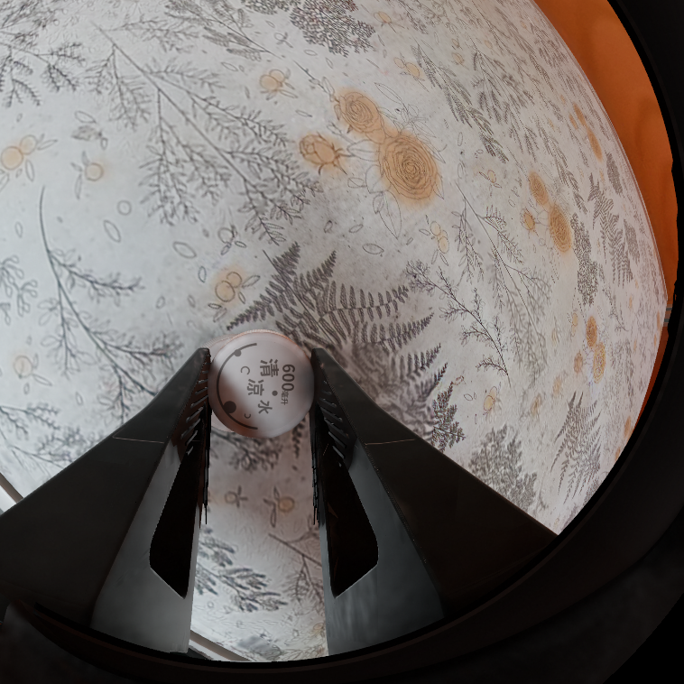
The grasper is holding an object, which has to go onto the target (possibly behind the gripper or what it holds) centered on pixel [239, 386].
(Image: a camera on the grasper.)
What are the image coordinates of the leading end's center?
(260, 378)
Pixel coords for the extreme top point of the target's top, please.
(239, 337)
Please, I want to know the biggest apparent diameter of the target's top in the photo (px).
98 px
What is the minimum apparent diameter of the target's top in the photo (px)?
94 px
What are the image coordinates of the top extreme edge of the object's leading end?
(260, 329)
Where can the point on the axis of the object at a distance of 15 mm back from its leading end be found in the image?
(261, 386)
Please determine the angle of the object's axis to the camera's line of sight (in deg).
8°
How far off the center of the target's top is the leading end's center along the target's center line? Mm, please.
33.9 mm
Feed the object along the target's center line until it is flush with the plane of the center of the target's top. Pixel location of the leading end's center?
(236, 364)
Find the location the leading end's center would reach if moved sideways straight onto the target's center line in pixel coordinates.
(263, 407)
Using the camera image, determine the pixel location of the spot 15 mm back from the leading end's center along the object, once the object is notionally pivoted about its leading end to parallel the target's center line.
(275, 388)
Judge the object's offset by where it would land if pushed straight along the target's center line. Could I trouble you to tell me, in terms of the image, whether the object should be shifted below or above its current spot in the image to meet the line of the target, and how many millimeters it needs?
Below, 8.8 mm
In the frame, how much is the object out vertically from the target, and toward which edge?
8.8 mm, toward the top edge
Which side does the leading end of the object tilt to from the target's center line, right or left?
right
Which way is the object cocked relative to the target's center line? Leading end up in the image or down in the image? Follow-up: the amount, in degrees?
down, 2°
